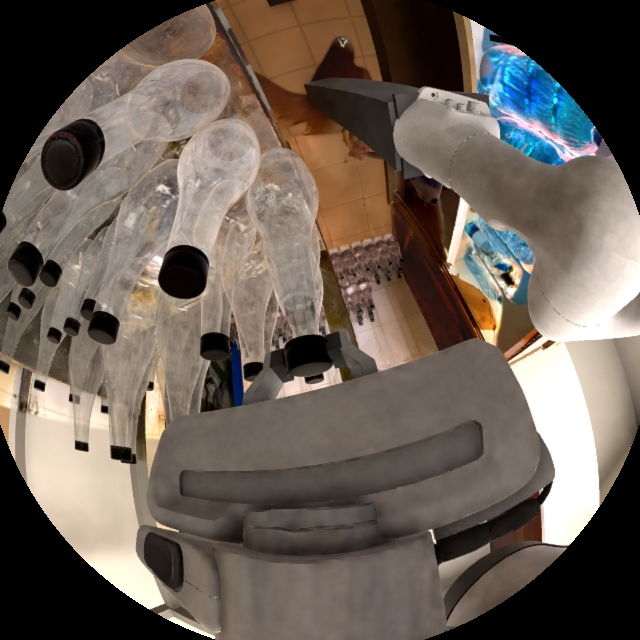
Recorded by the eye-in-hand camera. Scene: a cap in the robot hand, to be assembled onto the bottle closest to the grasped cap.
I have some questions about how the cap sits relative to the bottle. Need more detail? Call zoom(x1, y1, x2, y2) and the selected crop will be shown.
zoom(210, 250, 360, 400)
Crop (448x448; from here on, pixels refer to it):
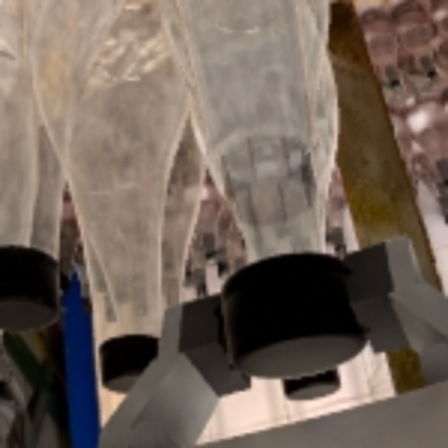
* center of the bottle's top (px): (271,203)
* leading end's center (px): (287,284)
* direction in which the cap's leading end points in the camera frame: [-0.19, -0.85, 0.50]
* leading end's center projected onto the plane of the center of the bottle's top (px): (267,178)
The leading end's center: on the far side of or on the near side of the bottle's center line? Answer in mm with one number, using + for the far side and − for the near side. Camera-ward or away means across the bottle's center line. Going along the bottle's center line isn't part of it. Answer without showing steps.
-11.9
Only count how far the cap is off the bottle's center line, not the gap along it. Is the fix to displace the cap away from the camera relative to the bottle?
Yes
